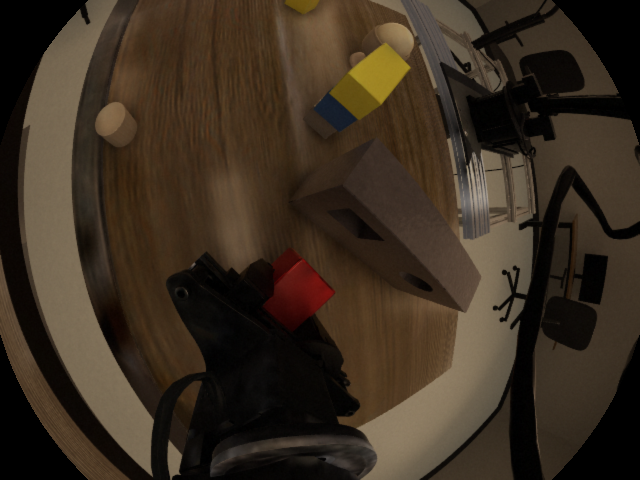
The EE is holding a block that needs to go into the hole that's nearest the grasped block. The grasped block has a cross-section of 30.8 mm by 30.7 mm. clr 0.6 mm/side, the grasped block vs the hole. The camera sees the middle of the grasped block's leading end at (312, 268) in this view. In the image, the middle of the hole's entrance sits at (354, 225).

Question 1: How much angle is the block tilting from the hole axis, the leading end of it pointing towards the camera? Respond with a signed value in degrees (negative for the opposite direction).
2
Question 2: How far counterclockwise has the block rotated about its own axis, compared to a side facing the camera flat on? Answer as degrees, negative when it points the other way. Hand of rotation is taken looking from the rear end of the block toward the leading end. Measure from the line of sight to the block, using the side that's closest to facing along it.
-24
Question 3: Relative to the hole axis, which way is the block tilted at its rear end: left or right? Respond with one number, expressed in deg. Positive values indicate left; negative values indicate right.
13
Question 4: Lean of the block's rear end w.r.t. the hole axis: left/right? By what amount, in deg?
13° left
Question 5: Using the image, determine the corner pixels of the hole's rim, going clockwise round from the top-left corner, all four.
(325, 210), (349, 208), (385, 241), (357, 238)
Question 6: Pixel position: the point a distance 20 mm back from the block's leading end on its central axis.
(288, 290)
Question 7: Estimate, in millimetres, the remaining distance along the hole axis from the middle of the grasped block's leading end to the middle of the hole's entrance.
37.3 mm
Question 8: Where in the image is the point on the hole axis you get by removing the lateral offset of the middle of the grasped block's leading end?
(322, 274)
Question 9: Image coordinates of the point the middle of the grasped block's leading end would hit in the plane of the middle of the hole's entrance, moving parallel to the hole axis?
(344, 219)
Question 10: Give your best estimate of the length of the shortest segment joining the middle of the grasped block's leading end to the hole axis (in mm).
7.0
